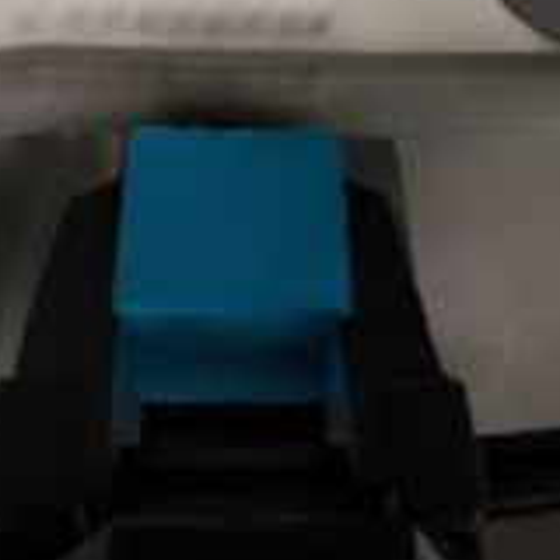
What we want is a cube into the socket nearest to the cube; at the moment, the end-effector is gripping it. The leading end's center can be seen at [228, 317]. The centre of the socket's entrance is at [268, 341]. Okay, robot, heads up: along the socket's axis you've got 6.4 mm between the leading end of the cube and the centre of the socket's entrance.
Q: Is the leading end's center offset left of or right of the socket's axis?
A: left

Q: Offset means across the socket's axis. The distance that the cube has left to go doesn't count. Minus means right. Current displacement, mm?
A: 6.9 mm

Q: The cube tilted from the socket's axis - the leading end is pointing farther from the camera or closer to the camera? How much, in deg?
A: farther, 6°

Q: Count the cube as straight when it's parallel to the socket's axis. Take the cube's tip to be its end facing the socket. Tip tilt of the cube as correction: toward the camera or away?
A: As correction, the tip should be tilted 6° toward the camera.

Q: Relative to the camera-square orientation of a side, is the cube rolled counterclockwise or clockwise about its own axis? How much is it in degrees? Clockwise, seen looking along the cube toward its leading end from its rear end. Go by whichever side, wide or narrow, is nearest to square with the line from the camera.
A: counterclockwise, 4°

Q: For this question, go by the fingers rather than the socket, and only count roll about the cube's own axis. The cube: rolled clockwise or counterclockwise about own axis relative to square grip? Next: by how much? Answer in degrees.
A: clockwise, 2°

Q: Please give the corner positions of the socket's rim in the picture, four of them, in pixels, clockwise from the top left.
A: [169, 251], [366, 260], [381, 435], [155, 428]

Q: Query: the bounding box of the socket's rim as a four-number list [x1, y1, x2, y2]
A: [155, 251, 381, 435]

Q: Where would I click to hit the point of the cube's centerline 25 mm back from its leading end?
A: [236, 234]

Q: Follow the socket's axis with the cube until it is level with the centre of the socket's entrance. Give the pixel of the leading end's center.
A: [226, 338]
